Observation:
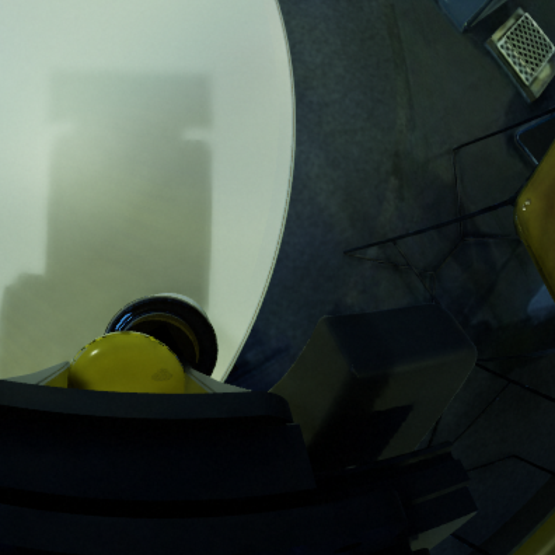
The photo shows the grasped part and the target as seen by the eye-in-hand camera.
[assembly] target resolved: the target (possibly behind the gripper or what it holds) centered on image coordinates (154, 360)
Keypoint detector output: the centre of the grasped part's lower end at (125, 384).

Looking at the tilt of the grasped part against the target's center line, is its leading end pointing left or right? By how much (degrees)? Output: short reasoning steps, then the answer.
Leading end at (125, 384)
10 mm back along its center line: (125, 390)
If it were straight, that would be at (121, 390)
The difference has a component of 4.1 px right
At about 3.02 px/mm, that's 4.1 / 3.02 = 1.4 mm
Its tail end leans asin(1.4 / 10) = 8° that way, so its leading end points left
So: 8° left
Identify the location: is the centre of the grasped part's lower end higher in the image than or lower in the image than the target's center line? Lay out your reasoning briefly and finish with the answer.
Leading end at (125, 384), target at (154, 360)
Gap along the axis ≈ 11.0 mm
Pushed straight on, it lands at (130, 378)
Its miss has a component of 19.1 px down in the image
Scale that way ≈ 2.51 px/mm
Offset = 19.1 / 2.51 = 7.6 mm
So: Lower
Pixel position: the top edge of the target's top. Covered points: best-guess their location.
(154, 319)
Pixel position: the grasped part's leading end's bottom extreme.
(125, 435)
